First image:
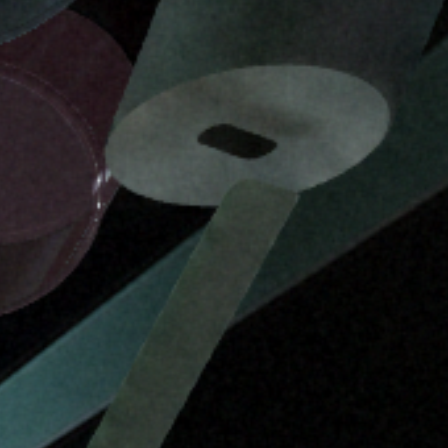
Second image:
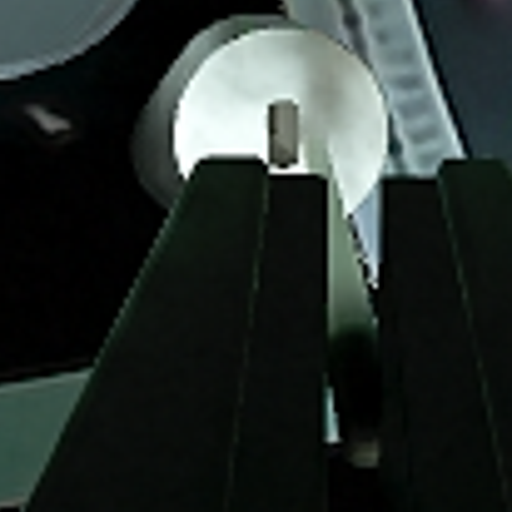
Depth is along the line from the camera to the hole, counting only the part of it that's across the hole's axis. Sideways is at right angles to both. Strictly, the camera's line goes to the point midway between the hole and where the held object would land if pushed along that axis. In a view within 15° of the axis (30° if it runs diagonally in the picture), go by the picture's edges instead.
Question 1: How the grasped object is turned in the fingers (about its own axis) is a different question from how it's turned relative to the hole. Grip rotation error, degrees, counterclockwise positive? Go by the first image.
+10°

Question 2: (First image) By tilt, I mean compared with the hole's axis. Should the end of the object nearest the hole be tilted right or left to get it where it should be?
left

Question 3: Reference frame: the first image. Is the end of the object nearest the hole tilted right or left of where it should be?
right

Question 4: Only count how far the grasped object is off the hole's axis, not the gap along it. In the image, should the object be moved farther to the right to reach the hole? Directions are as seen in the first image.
No

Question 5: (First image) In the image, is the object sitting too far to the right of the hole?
Yes

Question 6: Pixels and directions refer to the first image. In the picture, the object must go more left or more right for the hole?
More left

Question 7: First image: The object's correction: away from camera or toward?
Away from the camera.

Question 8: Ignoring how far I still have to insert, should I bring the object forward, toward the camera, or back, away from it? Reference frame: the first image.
I should bring it back.

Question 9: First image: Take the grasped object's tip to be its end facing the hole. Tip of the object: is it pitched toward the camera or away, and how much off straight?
Toward, 4°

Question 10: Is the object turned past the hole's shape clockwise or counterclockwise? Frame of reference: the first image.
counterclockwise

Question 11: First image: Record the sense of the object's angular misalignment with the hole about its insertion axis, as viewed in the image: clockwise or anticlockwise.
anticlockwise

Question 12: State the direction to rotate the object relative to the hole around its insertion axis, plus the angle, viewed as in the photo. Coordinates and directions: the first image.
clockwise, 10°
